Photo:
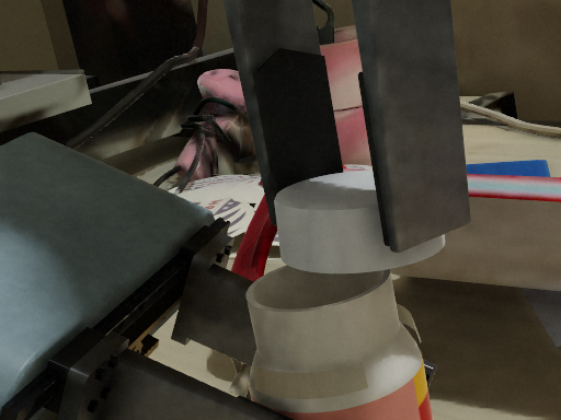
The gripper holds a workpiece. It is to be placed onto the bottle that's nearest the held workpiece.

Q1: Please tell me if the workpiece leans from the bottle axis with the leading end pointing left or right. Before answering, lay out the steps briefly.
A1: Leading end at (362, 247)
10 mm back along its center line: (359, 217)
If it were straight, that would be at (356, 218)
The difference has a component of 2.8 px right
At about 3.16 px/mm, that's 2.8 / 3.16 = 0.9 mm
Its back end leans asin(0.9 / 10) = 5° that way, so its leading end points left
Final answer: left
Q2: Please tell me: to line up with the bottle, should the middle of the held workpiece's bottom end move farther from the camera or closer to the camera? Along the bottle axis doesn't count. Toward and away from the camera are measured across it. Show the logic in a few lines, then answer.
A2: Leading end at (362, 247), bottle at (317, 280)
Gap along the axis ≈ 6.3 mm
Pushed straight on, it lands at (365, 265)
Its miss has a component of 5.5 px farther from the camera
Scale that way ≈ 1.07 px/mm
Offset = 5.5 / 1.07 = 5.1 mm
Final answer: closer
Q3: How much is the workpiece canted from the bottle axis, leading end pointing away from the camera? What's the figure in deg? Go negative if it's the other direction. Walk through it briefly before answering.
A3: If it were straight, the workpiece would be seen about 71° from end-on
It's seen about 74° from end-on
Its back end leans 74 - 71 = 3° farther from the camera, so its leading end points closer to the camera
Final answer: -3
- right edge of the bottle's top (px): (390, 266)
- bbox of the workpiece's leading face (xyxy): [280, 225, 444, 273]
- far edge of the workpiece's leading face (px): (356, 226)
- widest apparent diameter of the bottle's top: 147 px
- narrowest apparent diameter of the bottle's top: 51 px
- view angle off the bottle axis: 70°
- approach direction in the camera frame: [0.20, 0.94, 0.27]
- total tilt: 5°
